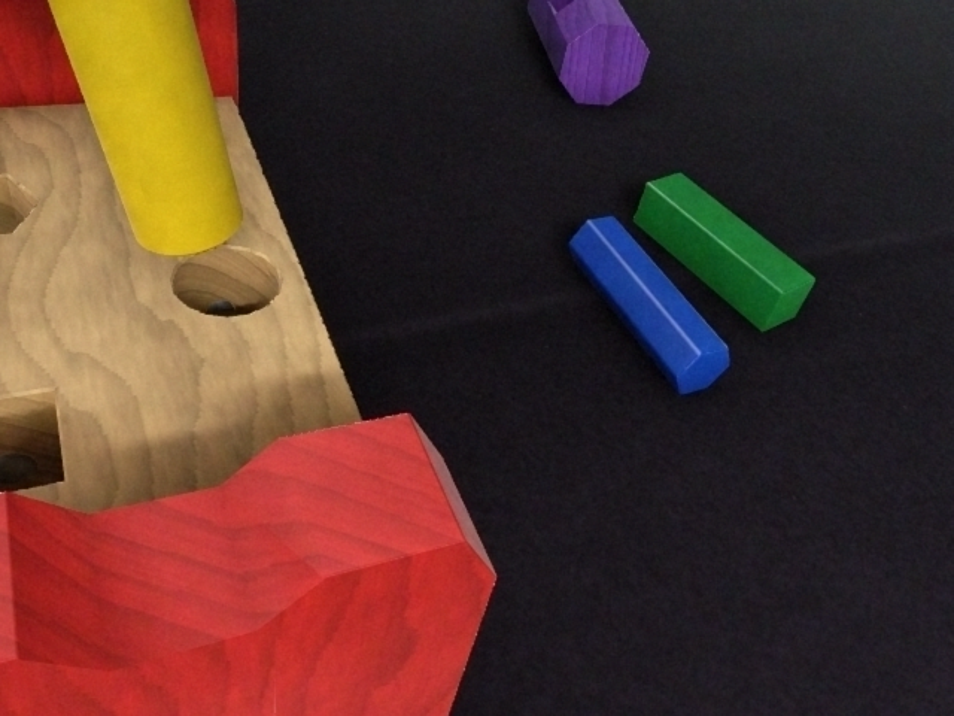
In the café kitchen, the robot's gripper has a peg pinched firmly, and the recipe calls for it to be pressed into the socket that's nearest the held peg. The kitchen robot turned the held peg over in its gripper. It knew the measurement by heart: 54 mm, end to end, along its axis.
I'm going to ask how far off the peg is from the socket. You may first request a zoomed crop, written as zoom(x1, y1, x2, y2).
zoom(0, 10, 470, 480)
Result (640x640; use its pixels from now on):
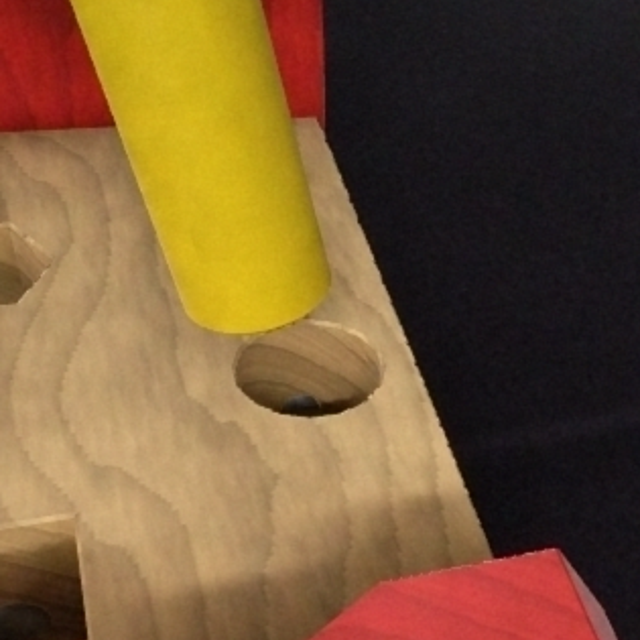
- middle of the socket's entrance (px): [309, 366]
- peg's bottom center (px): [260, 295]
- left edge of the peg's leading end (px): [185, 307]
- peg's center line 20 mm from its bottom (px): [207, 126]
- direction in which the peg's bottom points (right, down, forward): [0.03, 0.71, 0.70]
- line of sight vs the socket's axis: 49°
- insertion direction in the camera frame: [-0.17, 0.70, 0.70]
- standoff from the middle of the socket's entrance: 10 mm
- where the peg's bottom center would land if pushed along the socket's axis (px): [265, 367]
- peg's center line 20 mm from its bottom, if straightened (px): [248, 129]
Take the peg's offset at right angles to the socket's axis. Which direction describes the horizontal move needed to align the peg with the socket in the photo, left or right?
Right
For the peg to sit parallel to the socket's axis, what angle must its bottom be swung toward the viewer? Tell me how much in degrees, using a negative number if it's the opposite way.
-3
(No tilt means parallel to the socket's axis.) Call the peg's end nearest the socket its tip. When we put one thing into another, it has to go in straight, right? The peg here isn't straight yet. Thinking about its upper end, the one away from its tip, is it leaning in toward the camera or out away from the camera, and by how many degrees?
Out away from the camera, 3 degrees.
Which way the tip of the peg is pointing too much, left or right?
It points too much to the right.
